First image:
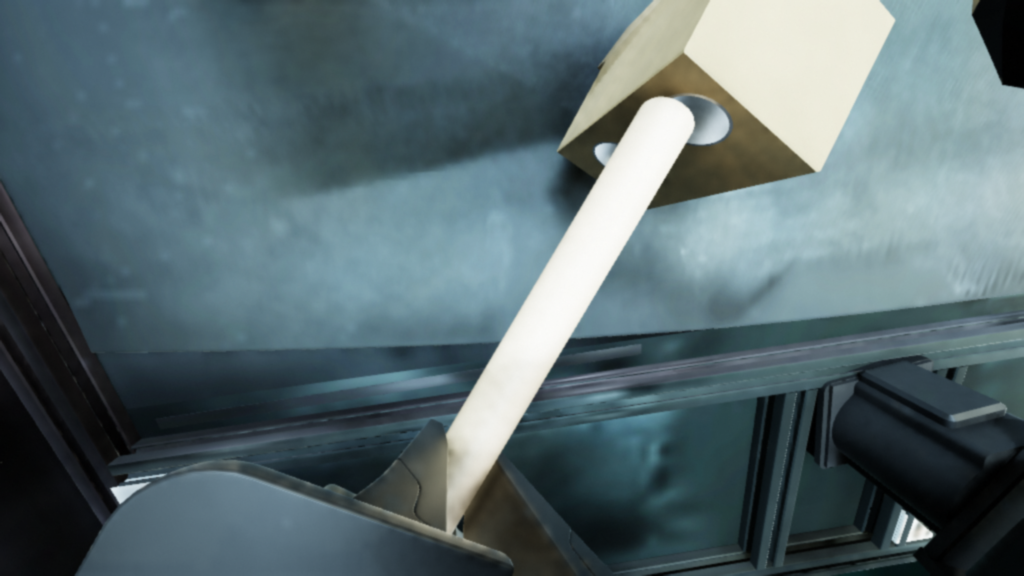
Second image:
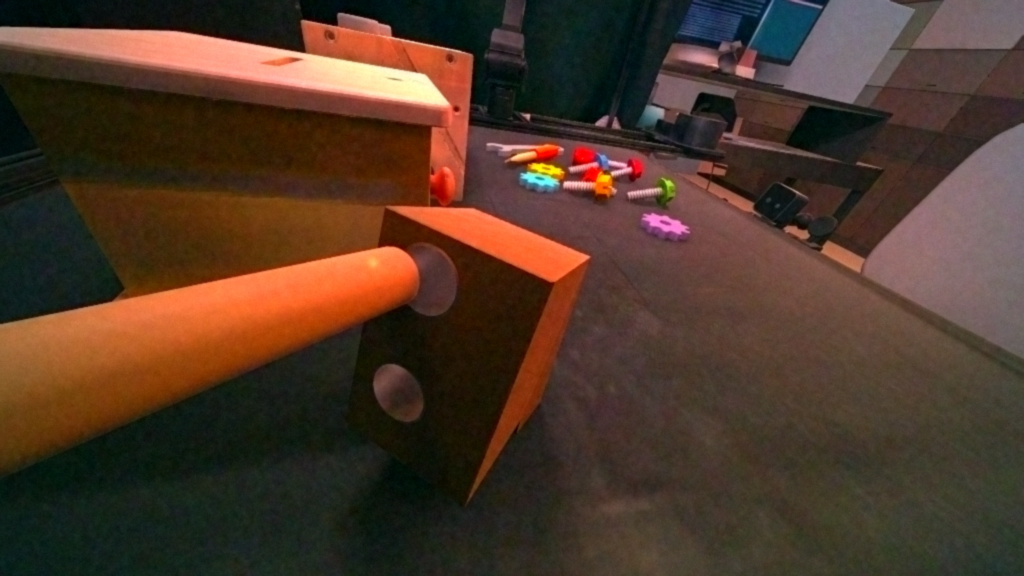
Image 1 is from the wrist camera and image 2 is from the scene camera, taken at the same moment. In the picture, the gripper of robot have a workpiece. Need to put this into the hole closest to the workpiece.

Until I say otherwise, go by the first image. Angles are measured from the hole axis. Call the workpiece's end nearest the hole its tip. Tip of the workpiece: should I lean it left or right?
Left.
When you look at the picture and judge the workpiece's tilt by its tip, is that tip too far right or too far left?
The tip is too far right.
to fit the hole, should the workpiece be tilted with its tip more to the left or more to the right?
left
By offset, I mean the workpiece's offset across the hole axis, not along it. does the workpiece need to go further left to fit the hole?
no
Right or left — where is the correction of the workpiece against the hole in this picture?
Right
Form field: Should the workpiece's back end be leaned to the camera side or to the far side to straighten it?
The back end should be leaned 4° to the camera side.
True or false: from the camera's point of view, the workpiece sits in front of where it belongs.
True
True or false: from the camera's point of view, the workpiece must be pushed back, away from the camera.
True
